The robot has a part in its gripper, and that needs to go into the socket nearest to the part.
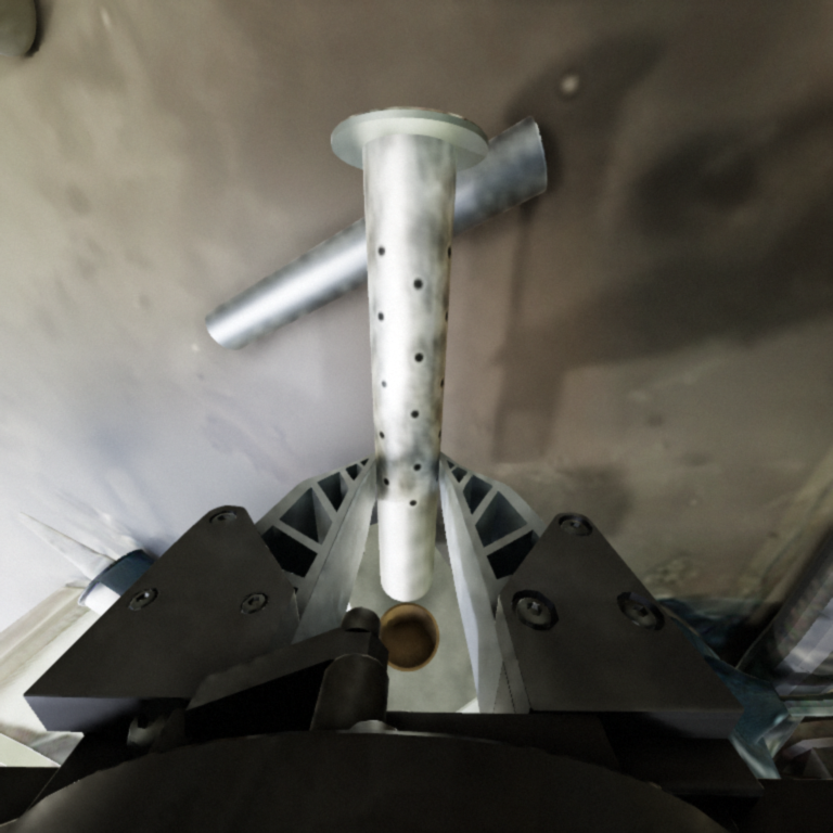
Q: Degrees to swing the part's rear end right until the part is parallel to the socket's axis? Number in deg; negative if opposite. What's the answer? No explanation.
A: 1.2

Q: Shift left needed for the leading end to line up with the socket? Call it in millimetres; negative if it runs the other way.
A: -1.3

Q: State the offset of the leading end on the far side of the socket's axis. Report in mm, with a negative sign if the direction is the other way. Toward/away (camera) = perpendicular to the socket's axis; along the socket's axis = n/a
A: 12.0

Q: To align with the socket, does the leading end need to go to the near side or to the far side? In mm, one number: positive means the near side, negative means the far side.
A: 12.0

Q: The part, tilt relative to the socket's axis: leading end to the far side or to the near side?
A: near side

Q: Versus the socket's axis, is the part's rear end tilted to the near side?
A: no

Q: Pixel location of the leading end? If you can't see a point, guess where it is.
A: (406, 577)

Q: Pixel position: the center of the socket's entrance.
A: (407, 633)

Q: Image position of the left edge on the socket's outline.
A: (378, 632)

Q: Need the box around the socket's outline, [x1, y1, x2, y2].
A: [378, 605, 436, 667]

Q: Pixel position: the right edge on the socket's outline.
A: (436, 635)

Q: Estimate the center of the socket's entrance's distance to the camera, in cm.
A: 16.4 cm

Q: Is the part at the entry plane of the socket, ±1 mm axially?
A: no

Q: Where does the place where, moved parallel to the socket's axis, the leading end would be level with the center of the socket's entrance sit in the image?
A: (405, 606)
